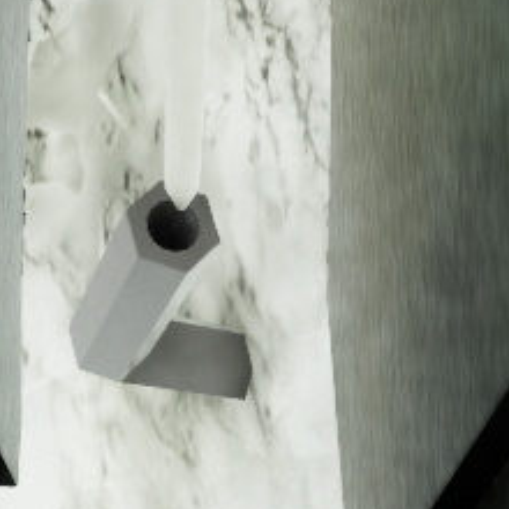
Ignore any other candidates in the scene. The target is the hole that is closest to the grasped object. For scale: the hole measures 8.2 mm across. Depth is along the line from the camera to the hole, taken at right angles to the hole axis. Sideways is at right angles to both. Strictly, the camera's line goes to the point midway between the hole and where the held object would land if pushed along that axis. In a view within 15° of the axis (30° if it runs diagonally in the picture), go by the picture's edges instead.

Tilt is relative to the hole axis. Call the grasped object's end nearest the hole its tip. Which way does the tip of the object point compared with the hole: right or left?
Right
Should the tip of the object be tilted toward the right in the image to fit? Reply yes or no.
no
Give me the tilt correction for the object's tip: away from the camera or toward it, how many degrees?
Toward the camera, 8°
